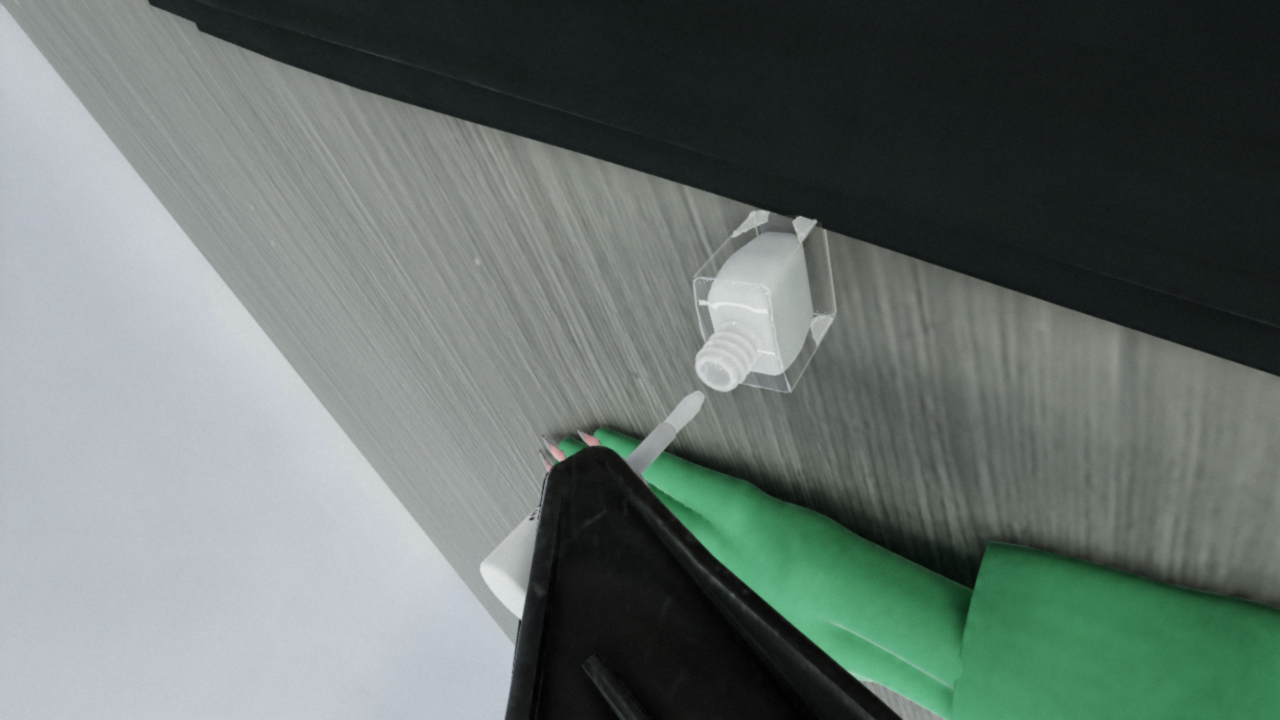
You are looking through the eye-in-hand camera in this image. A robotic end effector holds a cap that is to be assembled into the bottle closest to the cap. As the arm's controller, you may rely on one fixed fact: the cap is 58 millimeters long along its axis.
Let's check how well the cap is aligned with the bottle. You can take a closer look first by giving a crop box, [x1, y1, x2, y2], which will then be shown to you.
[590, 310, 760, 480]
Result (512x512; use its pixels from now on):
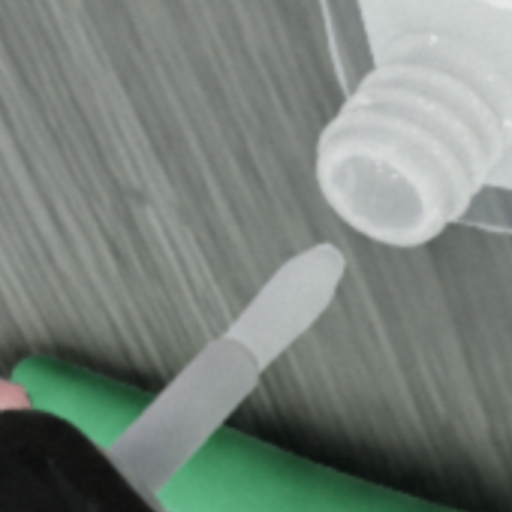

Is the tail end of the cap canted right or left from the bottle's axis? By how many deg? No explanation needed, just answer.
6° left

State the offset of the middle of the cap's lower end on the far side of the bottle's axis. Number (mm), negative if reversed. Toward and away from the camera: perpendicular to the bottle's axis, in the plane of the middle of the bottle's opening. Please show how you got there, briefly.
Leading end at x=332, y=256, bottle at x=376, y=195
Gap along the axis ≈ 6.5 mm
Pushed straight in, it lands at x=375, y=197
Its miss has a component of 1.3 px to the far side
Scale that way ≈ 8.19 px/mm
Offset = 1.3 / 8.19 = 0.2 mm
So: 0.2

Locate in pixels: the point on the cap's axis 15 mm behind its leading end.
x=207, y=390

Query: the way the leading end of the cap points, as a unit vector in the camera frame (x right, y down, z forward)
[0.61, -0.58, 0.54]

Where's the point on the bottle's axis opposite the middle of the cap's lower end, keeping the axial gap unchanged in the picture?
x=332, y=255
